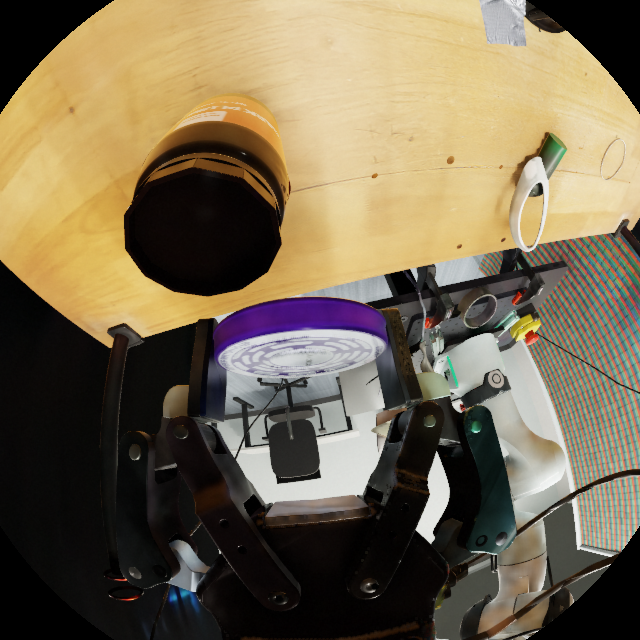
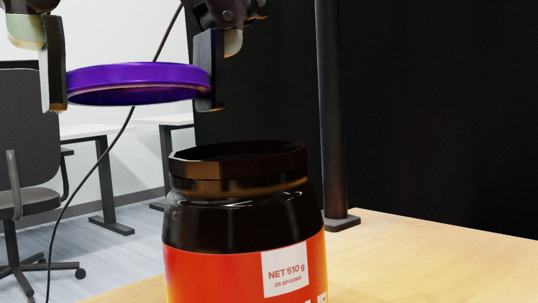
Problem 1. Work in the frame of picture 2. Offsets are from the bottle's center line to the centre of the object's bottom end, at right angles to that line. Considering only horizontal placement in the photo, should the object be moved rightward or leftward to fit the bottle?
It should be moved rightward.

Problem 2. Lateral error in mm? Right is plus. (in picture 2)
-41.8 mm

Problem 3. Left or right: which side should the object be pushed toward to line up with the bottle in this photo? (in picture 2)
right

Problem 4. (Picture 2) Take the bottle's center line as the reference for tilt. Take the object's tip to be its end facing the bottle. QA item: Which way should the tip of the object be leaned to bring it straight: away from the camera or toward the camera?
The tip should be leaned 9.5° away from the camera.

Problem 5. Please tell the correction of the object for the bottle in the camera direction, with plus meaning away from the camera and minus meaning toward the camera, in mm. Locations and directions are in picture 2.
-17.7 mm

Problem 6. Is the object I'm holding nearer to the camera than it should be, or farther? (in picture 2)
It's farther than it should be.

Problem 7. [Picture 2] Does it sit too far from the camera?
Yes.
